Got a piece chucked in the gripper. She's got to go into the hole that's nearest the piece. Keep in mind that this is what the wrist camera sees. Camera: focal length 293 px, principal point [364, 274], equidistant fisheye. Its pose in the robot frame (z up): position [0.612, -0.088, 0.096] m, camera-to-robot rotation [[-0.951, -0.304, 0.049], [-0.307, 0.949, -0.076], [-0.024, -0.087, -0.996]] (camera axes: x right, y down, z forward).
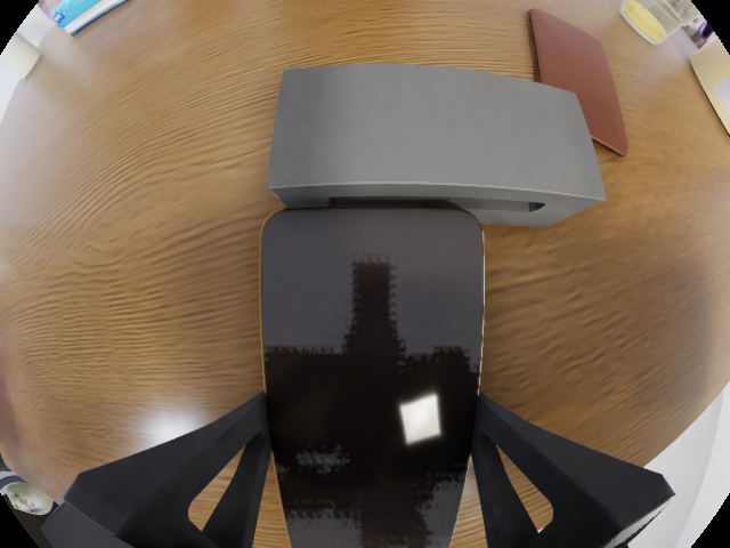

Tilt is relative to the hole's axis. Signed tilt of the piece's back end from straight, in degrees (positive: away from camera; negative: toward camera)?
+4°
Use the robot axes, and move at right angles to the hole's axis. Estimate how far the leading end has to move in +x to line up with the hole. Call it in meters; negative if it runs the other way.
-0.0227
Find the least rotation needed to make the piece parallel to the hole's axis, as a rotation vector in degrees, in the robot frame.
[4, 1, 1]
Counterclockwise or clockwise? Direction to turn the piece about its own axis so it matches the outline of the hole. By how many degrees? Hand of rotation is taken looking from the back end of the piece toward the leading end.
0 degrees
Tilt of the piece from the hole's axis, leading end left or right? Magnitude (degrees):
Right, 1 degree
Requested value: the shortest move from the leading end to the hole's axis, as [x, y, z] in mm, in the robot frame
[-22.7, -7.5, 0.1]
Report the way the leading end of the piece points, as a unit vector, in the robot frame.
[0.30, -0.95, 0.07]
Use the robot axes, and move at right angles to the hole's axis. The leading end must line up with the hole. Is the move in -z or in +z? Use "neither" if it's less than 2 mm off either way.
neither
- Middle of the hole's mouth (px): [443, 202]
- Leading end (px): [371, 207]
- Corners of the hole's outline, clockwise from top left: [325, 197], [548, 203], [532, 212], [330, 208]
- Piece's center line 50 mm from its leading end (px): [371, 359]
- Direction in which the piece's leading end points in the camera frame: [0.00, -1.00, 0.01]
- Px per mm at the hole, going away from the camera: 1.0
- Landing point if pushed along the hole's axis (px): [371, 202]
